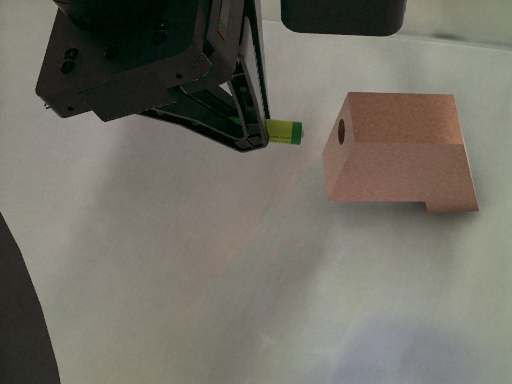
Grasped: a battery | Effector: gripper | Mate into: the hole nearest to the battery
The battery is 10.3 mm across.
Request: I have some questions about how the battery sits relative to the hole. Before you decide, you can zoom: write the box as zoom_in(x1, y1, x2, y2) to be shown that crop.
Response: zoom_in(260, 70, 390, 200)
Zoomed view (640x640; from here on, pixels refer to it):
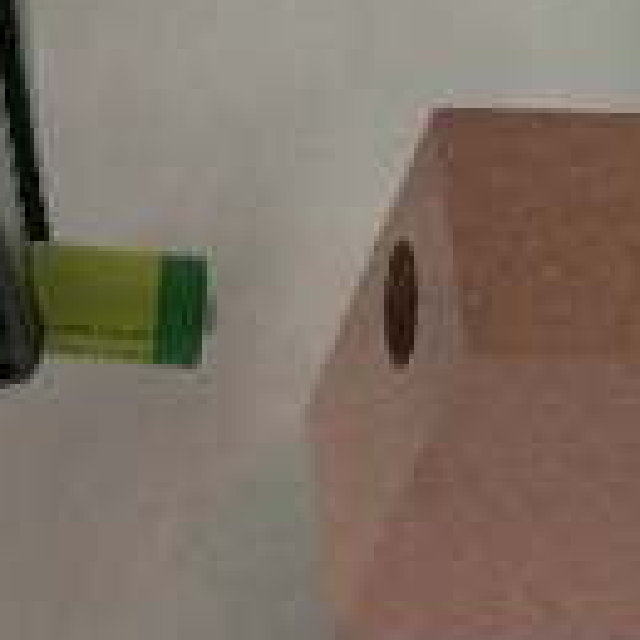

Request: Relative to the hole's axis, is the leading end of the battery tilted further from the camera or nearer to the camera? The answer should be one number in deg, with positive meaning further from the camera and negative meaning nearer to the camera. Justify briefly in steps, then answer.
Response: If it were straight, the battery would be seen about 77° from end-on
It's seen about 88° from end-on
Its rear end leans 88 - 77 = 11° further from the camera, so its leading end points nearer to the camera
Final answer: -11

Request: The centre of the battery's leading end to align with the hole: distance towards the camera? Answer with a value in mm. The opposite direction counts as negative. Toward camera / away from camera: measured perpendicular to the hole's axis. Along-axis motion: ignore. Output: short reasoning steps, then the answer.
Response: Leading end at (215, 314), hole at (400, 304)
Gap along the axis ≈ 15.0 mm
Pushed straight in, it lands at (378, 317)
Its miss has a component of 22.2 px further from the camera
Scale that way ≈ 2.88 px/mm
Offset = 22.2 / 2.88 = 7.7 mm
Final answer: +7.7

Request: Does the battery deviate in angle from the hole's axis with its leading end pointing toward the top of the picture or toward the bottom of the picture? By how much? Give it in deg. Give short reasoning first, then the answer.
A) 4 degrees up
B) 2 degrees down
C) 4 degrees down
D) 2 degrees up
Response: Leading end at (215, 314)
10 mm back along its center line: (103, 304)
If it were straight, that would be at (105, 312)
The difference has a component of 8.4 px toward the top of the picture
At about 11.26 px/mm, that's 8.4 / 11.26 = 0.7 mm
Its rear end leans asin(0.7 / 10) = 4° that way, so its leading end points toward the bottom of the picture
Final answer: C
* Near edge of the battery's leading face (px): (217, 314)
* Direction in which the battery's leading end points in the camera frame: [1.00, 0.09, -0.01]
